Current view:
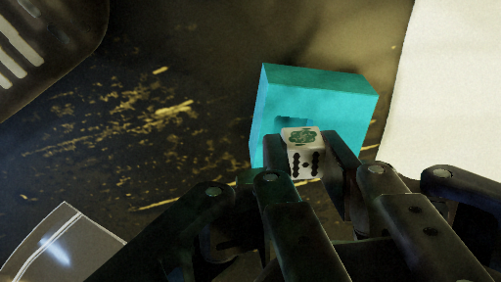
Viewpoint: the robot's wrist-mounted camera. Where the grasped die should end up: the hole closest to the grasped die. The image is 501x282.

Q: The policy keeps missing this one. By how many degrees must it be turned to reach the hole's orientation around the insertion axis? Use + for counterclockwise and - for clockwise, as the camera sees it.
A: -9°
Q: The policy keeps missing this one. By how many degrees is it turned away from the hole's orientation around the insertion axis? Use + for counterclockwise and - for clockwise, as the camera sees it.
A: 9°
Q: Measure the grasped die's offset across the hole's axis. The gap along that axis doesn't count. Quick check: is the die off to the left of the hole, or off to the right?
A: It's off to the right.
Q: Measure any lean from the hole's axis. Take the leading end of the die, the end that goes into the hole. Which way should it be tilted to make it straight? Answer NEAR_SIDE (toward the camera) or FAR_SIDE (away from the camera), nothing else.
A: FAR_SIDE
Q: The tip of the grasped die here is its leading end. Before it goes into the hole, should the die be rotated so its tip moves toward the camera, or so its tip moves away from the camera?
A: It should be rotated so its tip moves away from the camera.
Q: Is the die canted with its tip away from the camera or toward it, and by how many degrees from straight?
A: Tip toward the camera, 3°
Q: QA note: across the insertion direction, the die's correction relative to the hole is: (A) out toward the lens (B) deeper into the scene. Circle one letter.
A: B
